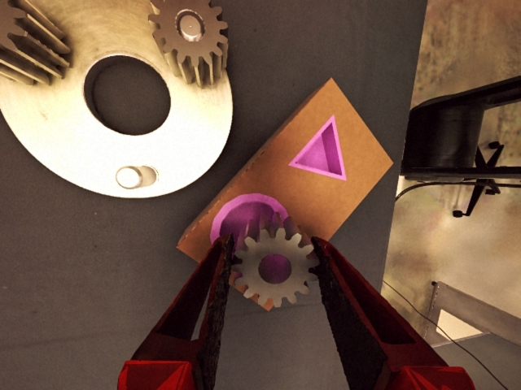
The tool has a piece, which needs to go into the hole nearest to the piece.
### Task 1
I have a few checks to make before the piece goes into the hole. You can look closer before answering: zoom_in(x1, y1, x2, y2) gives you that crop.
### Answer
zoom_in(180, 130, 360, 310)
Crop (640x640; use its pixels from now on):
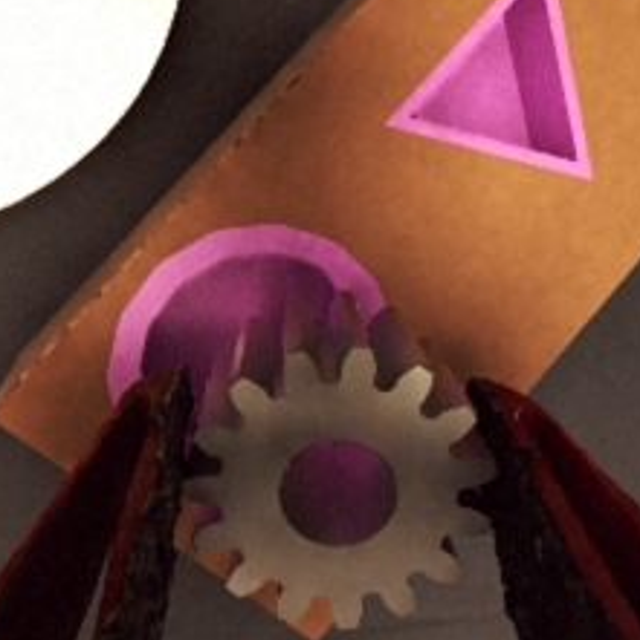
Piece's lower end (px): (327, 406)
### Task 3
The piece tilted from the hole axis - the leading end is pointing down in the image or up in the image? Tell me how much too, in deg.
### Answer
3° up
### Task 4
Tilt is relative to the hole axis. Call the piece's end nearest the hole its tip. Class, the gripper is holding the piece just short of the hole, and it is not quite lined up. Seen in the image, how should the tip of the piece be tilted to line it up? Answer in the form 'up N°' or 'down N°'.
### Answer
down 3°
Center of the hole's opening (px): (260, 368)
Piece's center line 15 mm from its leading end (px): (333, 452)
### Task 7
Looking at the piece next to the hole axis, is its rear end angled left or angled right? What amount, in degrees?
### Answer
14° left
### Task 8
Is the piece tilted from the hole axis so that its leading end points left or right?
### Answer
Right
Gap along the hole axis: 16.4 mm
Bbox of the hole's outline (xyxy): [138, 252, 370, 479]
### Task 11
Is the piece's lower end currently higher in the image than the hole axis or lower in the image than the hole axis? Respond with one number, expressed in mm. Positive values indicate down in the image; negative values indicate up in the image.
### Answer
1.6
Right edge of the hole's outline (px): (372, 359)
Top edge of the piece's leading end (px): (329, 288)
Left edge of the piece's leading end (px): (204, 404)
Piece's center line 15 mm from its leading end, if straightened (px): (357, 446)
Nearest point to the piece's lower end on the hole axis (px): (279, 402)
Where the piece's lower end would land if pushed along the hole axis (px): (302, 373)
